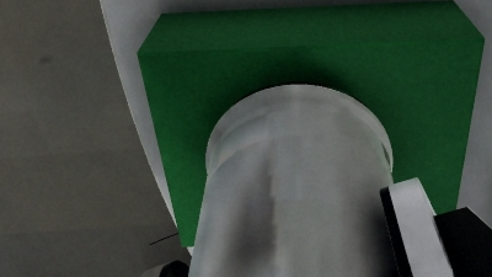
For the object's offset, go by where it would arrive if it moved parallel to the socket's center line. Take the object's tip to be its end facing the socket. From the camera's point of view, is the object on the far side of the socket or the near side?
The near side
